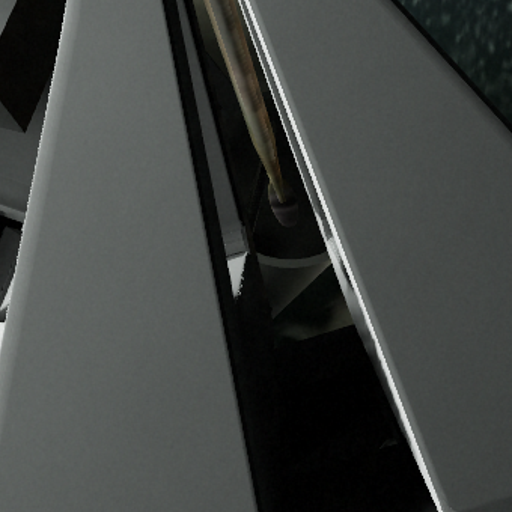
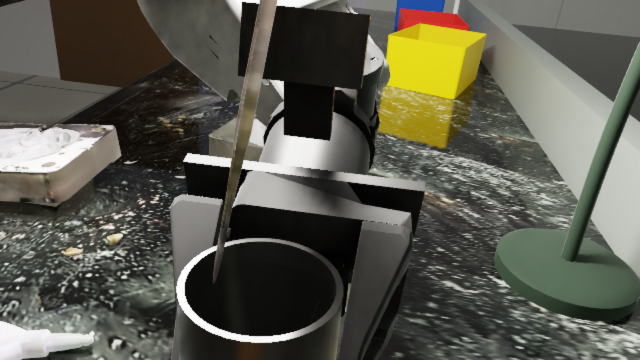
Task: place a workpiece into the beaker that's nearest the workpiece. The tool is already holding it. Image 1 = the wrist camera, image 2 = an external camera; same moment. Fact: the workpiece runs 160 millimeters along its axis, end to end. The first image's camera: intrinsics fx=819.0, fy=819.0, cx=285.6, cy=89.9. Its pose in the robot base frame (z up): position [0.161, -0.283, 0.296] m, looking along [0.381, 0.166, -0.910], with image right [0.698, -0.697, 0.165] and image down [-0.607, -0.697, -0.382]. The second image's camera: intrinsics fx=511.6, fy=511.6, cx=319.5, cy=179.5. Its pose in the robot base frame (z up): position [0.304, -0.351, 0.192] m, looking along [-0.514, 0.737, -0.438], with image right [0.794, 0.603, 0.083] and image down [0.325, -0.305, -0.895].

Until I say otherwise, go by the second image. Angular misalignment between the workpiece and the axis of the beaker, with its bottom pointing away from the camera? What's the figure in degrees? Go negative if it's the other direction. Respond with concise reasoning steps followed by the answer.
If it were straight, the workpiece would be seen about 52° from end-on
It's seen about 69° from end-on
Its back end leans 69 - 52 = 17° further from the camera, so its bottom points nearer to the camera
Final answer: -17

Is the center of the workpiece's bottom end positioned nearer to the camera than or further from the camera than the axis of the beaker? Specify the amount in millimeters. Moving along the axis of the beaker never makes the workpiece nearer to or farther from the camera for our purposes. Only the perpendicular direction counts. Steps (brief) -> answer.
The second image: bottom at (213, 284), beaker at (261, 282)
The first image: bottom at (291, 227), beaker at (287, 175)
Let g be the gap along the axis, d the offset away from the second image's camera, and s the offset to the right in the second image
s ≈ -13.3 mm
In the second image it looks -0.6 mm out along the axis: 0.79 g + 0.61 d + 0.03 s = -0.6
In the first image it looks 7.2 mm across the axis (right is positive): -0.88 d - 0.48 s = 7.2
Solving: g = 0.5 mm, d = -0.9 mm
Final answer: 0.9 mm nearer

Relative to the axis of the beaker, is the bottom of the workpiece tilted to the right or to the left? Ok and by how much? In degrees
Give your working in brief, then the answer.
Bottom at (213, 284)
50 mm back along its center line: (247, 103)
If it were straight, that would be at (211, 109)
The difference has a component of 34.4 px to the right
At about 4.13 px/mm, that's 34.4 / 4.13 = 8.3 mm
Its back end leans asin(8.3 / 50) = 10° that way, so its bottom points to the left
Final answer: 10 deg left

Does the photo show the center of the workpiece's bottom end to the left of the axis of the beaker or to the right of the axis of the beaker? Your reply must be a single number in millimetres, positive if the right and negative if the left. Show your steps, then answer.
Bottom at (213, 284), beaker at (261, 282)
Gap along the axis ≈ 0.5 mm
Pushed straight in, it lands at (213, 285)
Its miss has a component of 48.5 px to the left
Scale that way ≈ 3.66 px/mm
Offset = 48.5 / 3.66 = 13.3 mm
Final answer: -13.3
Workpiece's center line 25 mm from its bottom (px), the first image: (277, 182)
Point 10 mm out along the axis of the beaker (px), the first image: (294, 163)
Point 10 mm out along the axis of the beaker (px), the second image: (263, 253)
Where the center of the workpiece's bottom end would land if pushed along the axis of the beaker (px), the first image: (291, 227)
